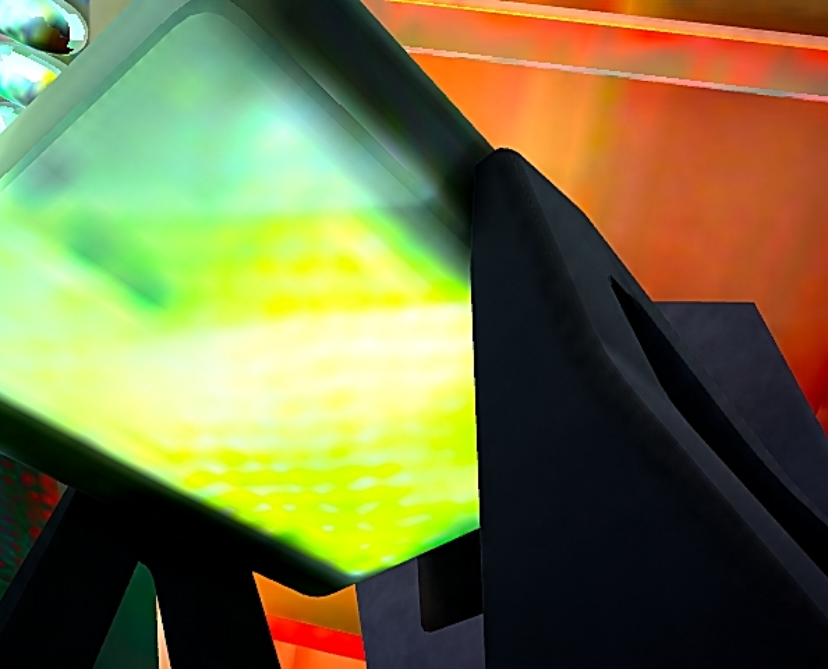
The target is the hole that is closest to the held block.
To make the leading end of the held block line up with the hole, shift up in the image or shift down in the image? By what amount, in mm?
3.7 mm up
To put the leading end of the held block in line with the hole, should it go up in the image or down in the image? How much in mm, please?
3.7 mm up
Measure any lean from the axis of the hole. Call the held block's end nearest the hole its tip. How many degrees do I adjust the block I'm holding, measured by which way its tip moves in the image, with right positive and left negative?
-9.8°
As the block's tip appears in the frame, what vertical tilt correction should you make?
Tip tilted up
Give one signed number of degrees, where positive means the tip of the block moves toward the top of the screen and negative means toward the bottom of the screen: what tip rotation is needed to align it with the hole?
8.6
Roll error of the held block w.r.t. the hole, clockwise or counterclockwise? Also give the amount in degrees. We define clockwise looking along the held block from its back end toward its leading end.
2.0 degrees clockwise
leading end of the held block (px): (479, 471)
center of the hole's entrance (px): (565, 522)
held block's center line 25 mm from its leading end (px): (344, 373)
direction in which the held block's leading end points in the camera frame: [0.63, 0.52, 0.58]
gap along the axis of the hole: 34.5 mm
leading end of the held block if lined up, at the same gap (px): (469, 446)
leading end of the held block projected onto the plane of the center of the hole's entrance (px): (575, 543)
